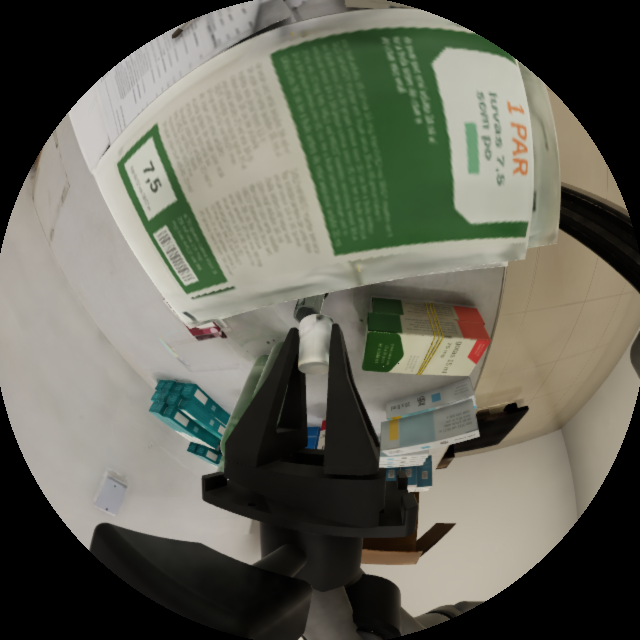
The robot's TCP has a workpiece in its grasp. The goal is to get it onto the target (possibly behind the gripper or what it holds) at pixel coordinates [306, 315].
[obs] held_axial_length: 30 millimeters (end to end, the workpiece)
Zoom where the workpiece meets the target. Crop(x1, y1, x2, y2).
crop(270, 290, 370, 390)
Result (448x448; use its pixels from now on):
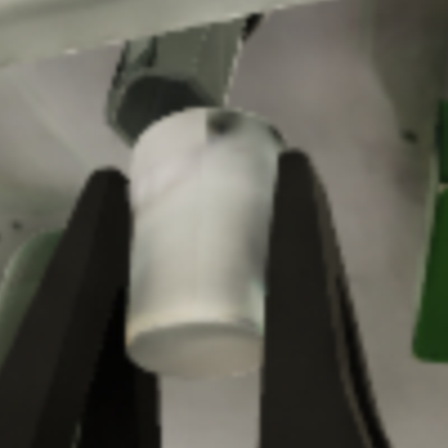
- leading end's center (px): (209, 152)
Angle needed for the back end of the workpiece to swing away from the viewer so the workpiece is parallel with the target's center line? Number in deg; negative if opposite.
-11
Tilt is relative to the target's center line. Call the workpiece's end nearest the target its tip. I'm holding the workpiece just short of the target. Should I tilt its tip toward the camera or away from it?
Away from the camera.
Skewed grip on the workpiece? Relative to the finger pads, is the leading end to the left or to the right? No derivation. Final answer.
left
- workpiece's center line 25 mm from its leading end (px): (198, 319)
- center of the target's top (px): (161, 116)
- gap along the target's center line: 6 mm
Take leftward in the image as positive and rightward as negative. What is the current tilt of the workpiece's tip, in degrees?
10°
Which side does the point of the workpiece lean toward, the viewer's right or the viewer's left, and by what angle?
The viewer's left, 10°
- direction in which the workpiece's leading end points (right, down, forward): [0.05, -0.80, 0.60]
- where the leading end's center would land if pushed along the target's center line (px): (217, 124)
